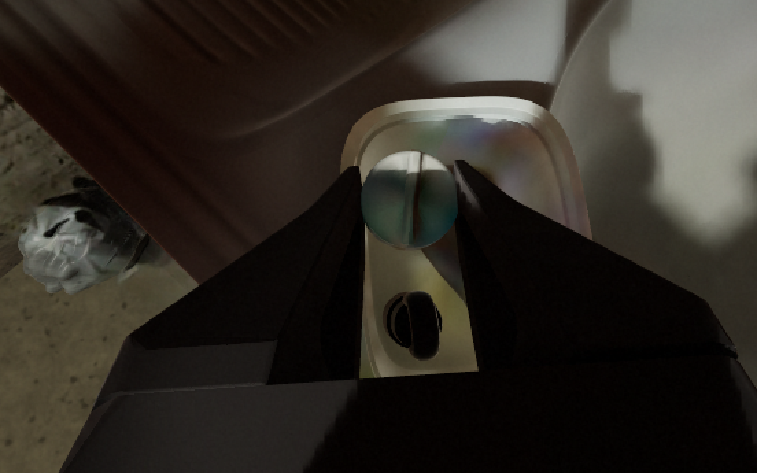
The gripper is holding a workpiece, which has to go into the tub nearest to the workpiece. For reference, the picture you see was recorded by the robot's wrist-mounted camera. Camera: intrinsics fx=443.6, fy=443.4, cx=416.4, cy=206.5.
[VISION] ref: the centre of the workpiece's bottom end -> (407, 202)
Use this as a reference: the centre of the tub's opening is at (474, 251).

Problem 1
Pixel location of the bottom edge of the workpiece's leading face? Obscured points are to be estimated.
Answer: (407, 250)

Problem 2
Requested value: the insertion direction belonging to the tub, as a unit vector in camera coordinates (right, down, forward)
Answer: [-0.14, 0.19, 0.97]

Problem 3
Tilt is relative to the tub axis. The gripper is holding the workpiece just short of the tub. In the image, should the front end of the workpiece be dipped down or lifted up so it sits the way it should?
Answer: down

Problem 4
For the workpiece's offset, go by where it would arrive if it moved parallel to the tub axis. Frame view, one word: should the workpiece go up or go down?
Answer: down

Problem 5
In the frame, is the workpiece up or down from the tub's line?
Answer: It's up from the line in the frame.

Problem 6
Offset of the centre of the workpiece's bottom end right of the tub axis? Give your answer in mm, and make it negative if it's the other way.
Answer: -27.0

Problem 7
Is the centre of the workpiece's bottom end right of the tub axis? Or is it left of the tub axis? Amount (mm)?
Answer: left, 27.0 mm

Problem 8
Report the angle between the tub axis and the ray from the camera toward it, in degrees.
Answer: 16°

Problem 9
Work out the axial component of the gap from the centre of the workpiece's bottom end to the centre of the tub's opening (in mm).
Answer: 28.0 mm

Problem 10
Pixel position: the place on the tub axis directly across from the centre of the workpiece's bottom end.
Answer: (500, 242)
